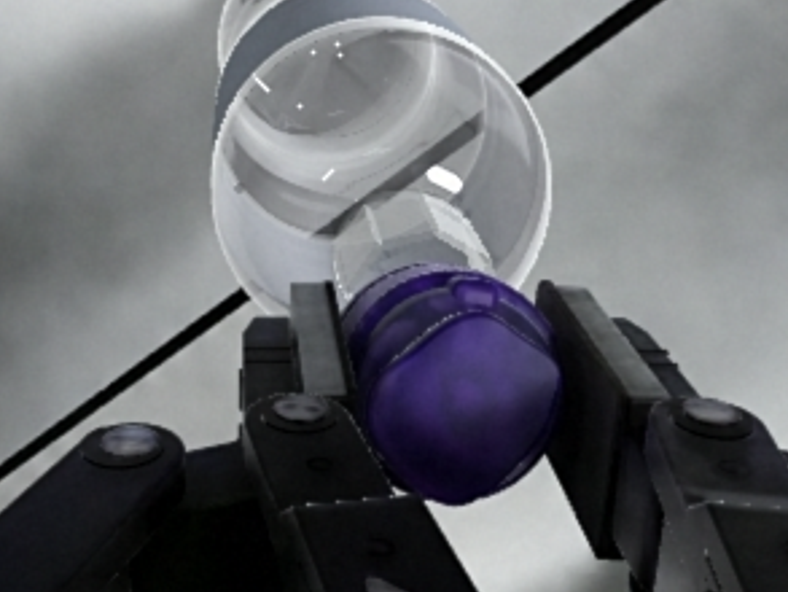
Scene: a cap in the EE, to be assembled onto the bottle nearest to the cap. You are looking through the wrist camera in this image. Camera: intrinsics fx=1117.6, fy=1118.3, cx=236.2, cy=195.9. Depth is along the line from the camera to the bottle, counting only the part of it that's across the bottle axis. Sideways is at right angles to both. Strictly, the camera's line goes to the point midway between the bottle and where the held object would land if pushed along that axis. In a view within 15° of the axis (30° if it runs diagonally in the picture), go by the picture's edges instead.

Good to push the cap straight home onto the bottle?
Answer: No. Swing the cap's back end 6.3° to the left and 18.2° away from the viewer, pivoting on its leading end. Move the cap 2.0 mm to the right. Then guide it straight on.
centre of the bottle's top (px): [420, 304]
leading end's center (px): [431, 370]
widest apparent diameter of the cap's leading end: 218 px
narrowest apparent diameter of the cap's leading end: 212 px
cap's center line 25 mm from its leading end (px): [465, 401]
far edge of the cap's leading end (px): [473, 471]
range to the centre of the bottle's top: 18.9 cm
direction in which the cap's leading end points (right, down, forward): [0.01, 0.00, 1.00]
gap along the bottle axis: 21.5 mm
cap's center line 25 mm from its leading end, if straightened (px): [465, 464]
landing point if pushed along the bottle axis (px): [409, 308]
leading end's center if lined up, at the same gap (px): [444, 365]
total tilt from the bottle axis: 19.2°
